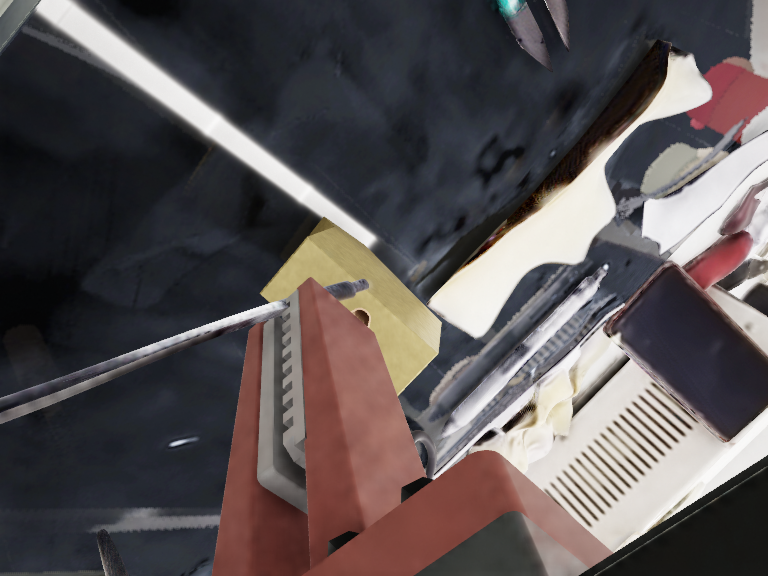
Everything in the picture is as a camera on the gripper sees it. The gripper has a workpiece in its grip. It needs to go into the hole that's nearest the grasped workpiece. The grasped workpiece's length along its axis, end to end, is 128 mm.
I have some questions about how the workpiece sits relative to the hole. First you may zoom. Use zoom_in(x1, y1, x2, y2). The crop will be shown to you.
zoom_in(270, 200, 450, 380)
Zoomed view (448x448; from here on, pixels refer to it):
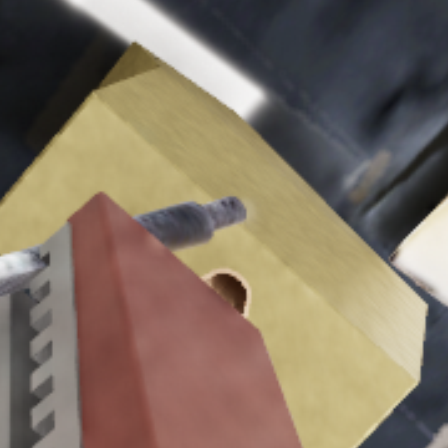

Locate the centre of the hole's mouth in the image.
[223, 298]

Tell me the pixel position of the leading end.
[236, 208]

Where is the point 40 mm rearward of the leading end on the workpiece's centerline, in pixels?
[28, 280]

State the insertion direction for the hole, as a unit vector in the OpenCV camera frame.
[0.12, -0.17, 0.98]

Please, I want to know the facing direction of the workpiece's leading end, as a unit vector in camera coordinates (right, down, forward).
[0.37, -0.14, 0.92]

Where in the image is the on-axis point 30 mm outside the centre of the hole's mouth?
[168, 376]

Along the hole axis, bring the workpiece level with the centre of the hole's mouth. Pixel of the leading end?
[244, 200]

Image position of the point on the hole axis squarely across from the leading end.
[215, 310]

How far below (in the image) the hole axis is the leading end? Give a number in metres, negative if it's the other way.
-0.011

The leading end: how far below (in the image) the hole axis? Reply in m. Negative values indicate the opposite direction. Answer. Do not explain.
-0.011

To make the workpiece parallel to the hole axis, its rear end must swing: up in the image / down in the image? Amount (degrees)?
down, 1.1°

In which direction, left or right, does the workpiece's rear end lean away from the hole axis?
left

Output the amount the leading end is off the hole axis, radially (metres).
0.011 m
